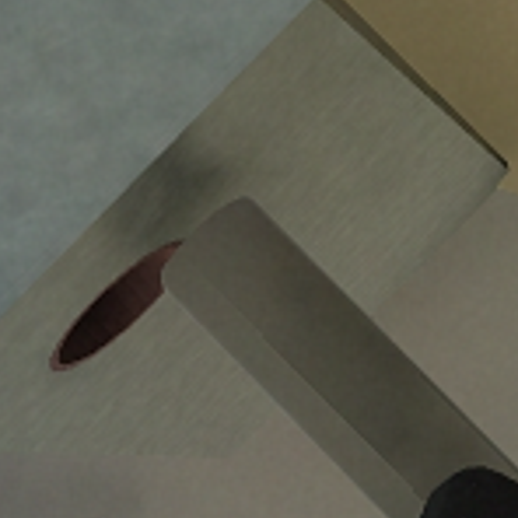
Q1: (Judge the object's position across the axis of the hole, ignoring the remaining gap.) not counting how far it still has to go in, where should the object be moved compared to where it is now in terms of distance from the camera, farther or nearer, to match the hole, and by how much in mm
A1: farther, 5.6 mm
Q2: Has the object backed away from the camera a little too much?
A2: No
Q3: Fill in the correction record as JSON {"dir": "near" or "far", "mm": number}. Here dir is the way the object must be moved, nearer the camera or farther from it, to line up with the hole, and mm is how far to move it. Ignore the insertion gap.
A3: {"dir": "far", "mm": 5.6}
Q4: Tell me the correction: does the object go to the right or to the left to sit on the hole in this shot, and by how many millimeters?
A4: To the left, 6.9 millimeters
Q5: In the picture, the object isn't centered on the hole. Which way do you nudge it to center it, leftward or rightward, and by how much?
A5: Leftward, 6.9 mm
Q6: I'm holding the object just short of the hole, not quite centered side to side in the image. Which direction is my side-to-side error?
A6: Rightward.
